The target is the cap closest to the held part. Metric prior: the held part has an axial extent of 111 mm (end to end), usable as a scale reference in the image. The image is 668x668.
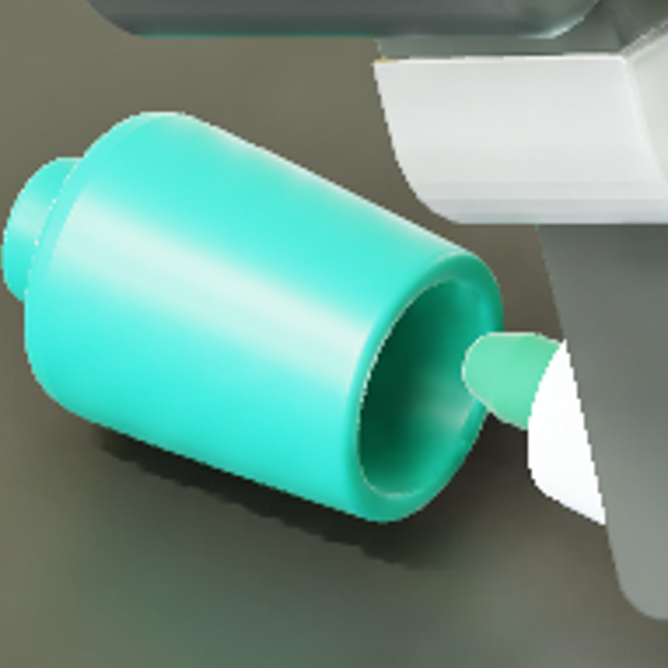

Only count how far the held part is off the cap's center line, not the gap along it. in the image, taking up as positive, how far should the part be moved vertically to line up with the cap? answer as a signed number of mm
-2 mm
